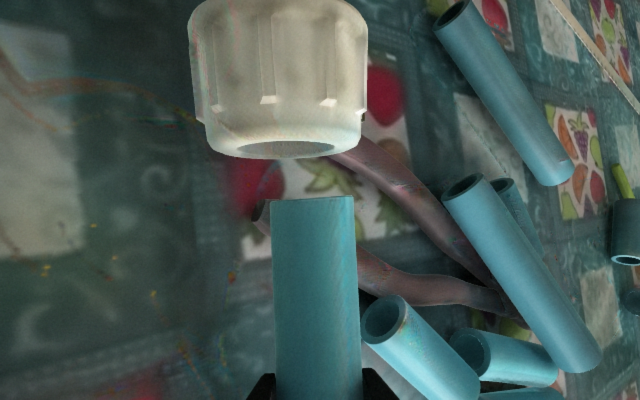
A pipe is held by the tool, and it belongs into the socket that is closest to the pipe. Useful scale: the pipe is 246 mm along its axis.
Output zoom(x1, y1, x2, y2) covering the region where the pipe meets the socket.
zoom(150, 100, 450, 400)
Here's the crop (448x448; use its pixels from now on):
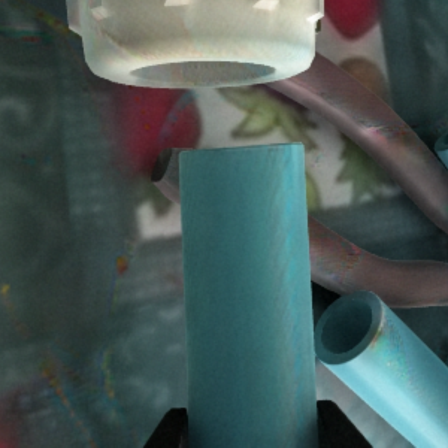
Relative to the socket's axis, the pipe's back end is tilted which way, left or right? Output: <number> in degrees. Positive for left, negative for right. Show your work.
Leading end at (241, 144)
30 mm back along its center line: (248, 325)
If it were straight, that would be at (248, 324)
The difference has a component of 0.1 px left
At about 6.04 px/mm, that's 0.1 / 6.04 = 0.0 mm
Its back end leans asin(0.0 / 30) = 0° that way
Answer: 0
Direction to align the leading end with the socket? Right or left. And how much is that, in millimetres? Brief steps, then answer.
Leading end at (241, 144), socket at (203, 73)
Gap along the axis ≈ 10.9 mm
Pushed straight in, it lands at (238, 79)
Its miss has a component of 34.7 px right
Scale that way ≈ 6.16 px/mm
Offset = 34.7 / 6.16 = 5.6 mm
Answer: 5.6 mm left
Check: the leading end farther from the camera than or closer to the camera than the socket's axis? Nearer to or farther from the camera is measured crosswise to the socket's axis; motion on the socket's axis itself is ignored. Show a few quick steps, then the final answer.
Leading end at (241, 144), socket at (203, 73)
Gap along the axis ≈ 10.9 mm
Pushed straight in, it lands at (238, 79)
Its miss has a component of 6.9 px farther from the camera
Scale that way ≈ 0.98 px/mm
Offset = 6.9 / 0.98 = 7.0 mm
Answer: Farther
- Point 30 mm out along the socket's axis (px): (211, 266)
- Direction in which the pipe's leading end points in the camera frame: [-0.04, -1.00, 0.05]
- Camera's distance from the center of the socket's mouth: 9.5 cm
